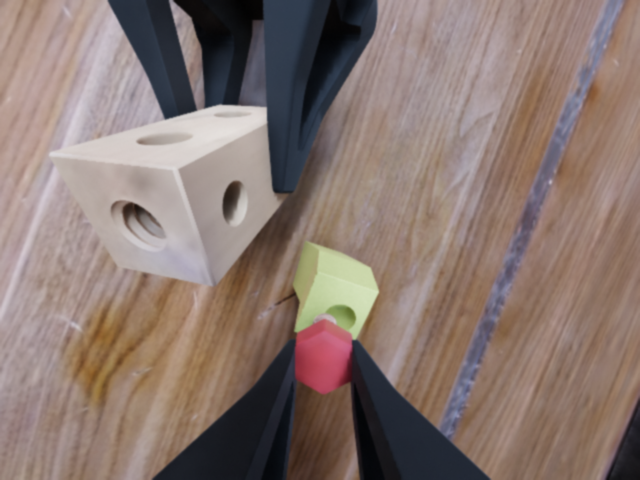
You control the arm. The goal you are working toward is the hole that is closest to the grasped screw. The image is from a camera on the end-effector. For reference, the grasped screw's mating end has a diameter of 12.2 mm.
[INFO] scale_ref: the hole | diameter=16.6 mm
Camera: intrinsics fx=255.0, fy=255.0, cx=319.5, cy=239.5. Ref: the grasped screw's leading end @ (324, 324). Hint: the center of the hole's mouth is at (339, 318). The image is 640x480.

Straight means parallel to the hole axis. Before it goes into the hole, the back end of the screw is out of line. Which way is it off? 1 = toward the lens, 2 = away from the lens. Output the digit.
1

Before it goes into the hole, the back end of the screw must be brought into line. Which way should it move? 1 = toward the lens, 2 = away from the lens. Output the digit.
2

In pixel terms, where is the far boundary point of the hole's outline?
(339, 331)

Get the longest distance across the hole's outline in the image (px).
32 px

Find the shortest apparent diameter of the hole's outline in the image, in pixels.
27 px

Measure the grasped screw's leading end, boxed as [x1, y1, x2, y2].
[312, 312, 336, 335]

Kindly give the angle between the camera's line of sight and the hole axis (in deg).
36°

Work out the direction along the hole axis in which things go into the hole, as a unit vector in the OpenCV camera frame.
[0.04, -0.32, 0.95]

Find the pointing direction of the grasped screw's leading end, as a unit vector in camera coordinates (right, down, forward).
[0.03, -0.12, 0.99]

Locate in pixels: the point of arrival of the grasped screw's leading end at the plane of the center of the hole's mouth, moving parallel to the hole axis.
(324, 318)

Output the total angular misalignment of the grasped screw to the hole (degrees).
12°
